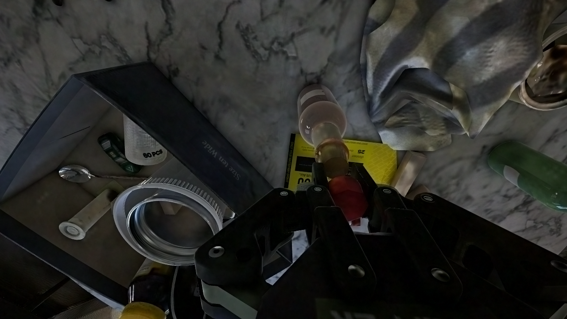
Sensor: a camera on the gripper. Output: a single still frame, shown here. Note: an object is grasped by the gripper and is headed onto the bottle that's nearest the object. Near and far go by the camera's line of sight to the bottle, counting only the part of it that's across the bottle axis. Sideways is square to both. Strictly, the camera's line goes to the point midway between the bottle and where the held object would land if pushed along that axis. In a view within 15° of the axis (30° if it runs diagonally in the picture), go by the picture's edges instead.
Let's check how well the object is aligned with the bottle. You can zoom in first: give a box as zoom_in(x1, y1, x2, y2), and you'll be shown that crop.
zoom_in(290, 130, 390, 230)
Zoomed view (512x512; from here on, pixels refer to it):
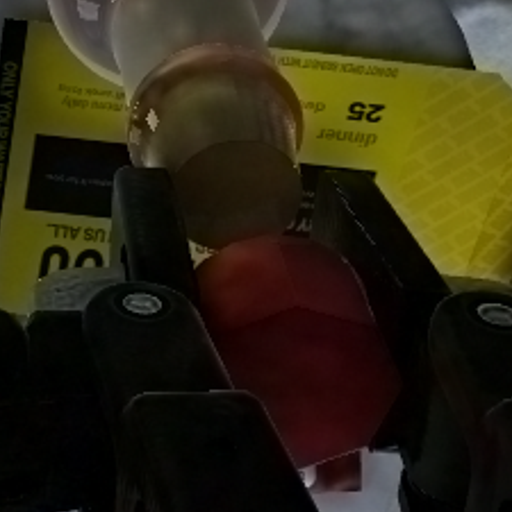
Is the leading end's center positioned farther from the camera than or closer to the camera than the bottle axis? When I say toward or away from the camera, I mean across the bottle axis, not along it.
Farther
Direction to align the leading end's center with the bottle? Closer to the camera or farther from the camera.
Closer
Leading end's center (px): [269, 315]
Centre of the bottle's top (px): [235, 197]
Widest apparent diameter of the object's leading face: 195 px
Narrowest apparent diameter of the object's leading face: 153 px
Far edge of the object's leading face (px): [291, 387]
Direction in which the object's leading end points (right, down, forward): [0.04, -0.48, 0.88]
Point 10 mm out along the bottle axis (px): [248, 237]
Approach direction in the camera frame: [0.04, -0.48, 0.87]
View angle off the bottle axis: 33 degrees
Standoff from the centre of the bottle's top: 2.06 cm
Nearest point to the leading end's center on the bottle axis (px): [262, 285]
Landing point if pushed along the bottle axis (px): [241, 225]
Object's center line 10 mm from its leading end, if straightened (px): [285, 367]
